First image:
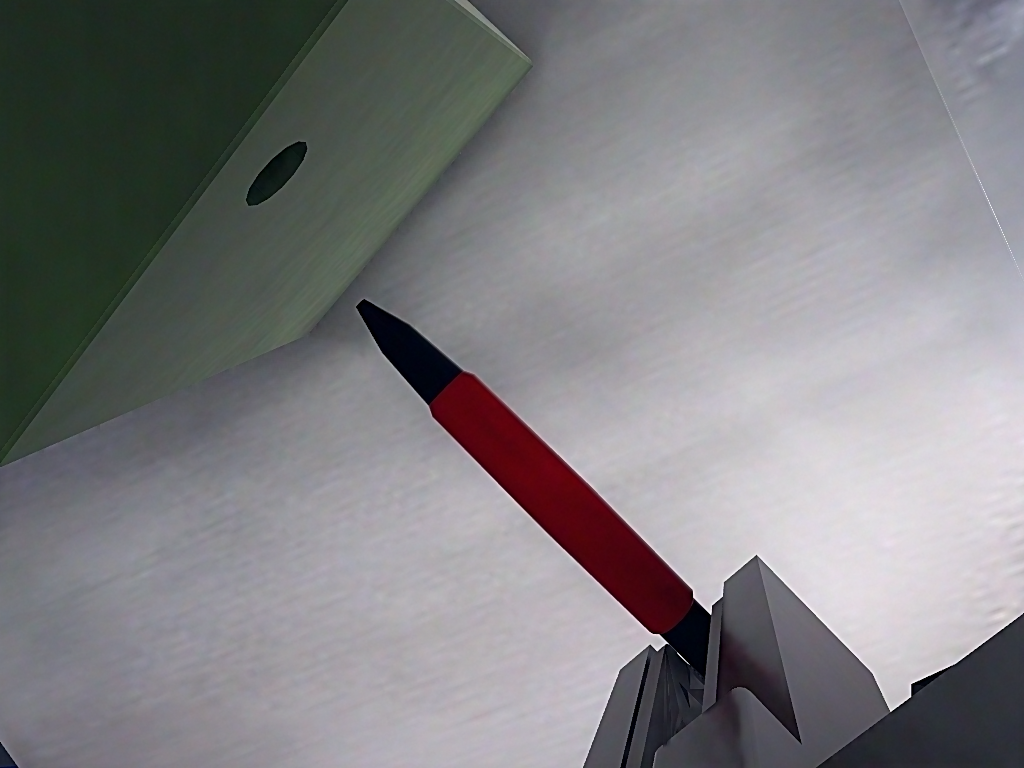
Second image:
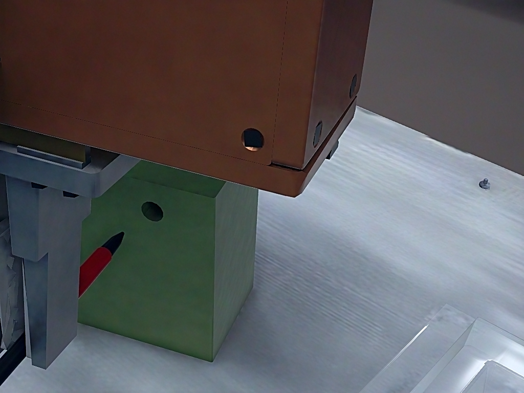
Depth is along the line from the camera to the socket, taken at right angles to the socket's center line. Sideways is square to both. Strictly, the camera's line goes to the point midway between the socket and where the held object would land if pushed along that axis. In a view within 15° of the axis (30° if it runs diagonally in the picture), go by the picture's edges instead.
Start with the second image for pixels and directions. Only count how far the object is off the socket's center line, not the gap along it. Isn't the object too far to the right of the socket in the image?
No

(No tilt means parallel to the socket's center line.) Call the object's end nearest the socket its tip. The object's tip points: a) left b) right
b
